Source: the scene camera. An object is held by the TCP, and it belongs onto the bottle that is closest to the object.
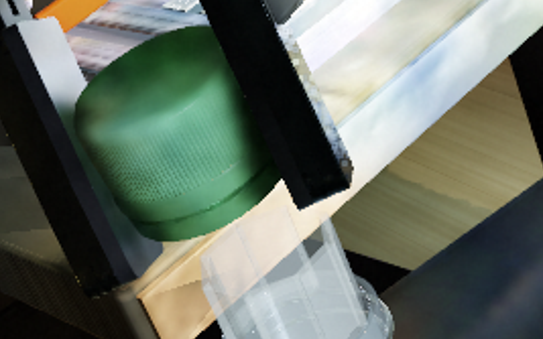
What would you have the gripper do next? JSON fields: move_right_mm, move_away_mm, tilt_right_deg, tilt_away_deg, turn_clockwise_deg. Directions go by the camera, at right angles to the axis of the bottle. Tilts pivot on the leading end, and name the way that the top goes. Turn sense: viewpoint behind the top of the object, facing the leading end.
{"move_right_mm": 3.0, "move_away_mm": -5.7, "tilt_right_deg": 6, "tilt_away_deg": 1, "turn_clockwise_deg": 0}
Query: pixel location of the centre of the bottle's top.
(265, 249)
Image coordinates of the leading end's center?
(211, 181)
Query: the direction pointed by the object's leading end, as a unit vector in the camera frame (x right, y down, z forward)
[0.43, 0.77, 0.47]
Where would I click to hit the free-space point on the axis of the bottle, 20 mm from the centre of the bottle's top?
(214, 133)
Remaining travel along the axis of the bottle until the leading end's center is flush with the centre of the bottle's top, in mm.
10.3 mm
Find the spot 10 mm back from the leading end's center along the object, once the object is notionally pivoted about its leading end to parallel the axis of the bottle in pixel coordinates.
(185, 122)
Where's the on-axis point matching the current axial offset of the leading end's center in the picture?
(240, 191)
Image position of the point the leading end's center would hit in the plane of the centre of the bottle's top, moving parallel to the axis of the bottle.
(237, 238)
